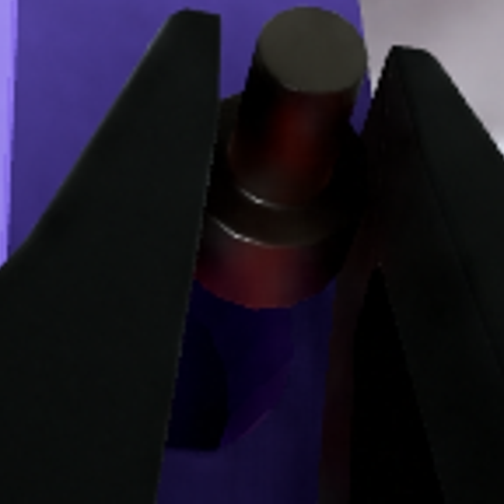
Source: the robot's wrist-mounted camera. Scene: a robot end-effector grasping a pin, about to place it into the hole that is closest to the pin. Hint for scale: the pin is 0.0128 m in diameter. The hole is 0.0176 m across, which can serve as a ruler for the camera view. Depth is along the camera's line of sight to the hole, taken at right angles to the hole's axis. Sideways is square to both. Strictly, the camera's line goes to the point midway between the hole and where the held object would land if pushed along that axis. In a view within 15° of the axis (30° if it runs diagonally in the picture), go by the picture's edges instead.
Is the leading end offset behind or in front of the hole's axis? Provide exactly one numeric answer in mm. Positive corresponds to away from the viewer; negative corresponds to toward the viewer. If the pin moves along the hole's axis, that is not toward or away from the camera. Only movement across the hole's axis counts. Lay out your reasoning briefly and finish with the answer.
Leading end at (260, 227), hole at (185, 326)
Gap along the axis ≈ 12.7 mm
Pushed straight in, it lands at (188, 303)
Its miss has a component of 18.3 px away from the viewer
Scale that way ≈ 12.01 px/mm
Offset = 18.3 / 12.01 = 1.5 mm
Answer: 1.5
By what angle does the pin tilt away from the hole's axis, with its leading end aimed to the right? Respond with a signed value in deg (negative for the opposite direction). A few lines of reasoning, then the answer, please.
Leading end at (260, 227)
10 mm back along its center line: (286, 141)
If it were straight, that would be at (324, 158)
The difference has a component of 40.1 px to the left
At about 15.2 px/mm, that's 40.1 / 15.2 = 2.6 mm
Its tail end leans asin(2.6 / 10) = 15° that way, so its leading end points to the right
Answer: 15
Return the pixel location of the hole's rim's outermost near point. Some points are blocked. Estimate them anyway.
(105, 411)
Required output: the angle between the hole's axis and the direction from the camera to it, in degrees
32°
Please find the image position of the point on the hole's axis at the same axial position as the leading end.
(257, 250)
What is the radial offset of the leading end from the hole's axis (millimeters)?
1.8 mm
